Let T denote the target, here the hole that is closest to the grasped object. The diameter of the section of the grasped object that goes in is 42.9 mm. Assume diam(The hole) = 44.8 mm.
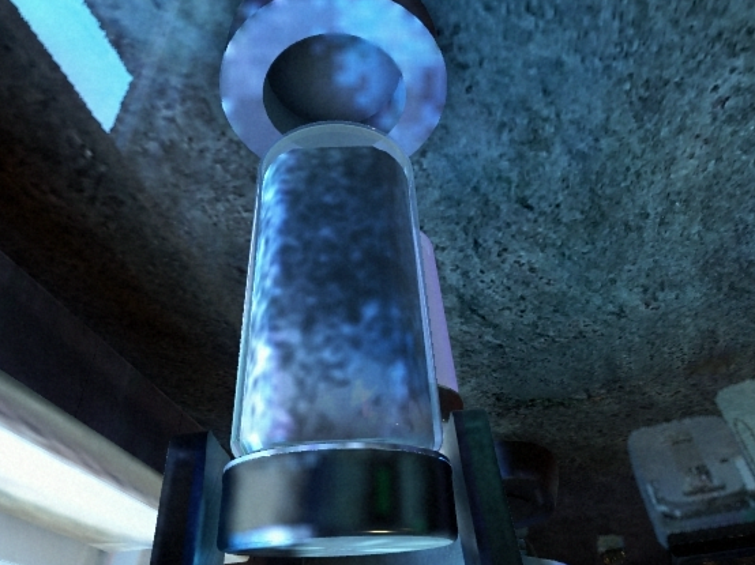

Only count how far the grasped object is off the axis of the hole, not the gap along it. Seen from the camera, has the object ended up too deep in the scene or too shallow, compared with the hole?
Too deep

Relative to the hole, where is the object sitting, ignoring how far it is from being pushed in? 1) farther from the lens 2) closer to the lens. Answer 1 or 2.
1

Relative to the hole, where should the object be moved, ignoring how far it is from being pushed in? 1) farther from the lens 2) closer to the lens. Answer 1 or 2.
2

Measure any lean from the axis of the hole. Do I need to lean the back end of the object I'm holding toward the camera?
Yes.

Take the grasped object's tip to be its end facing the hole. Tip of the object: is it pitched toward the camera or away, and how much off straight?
Toward, 8°

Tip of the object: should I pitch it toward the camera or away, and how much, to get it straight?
Away, 8°
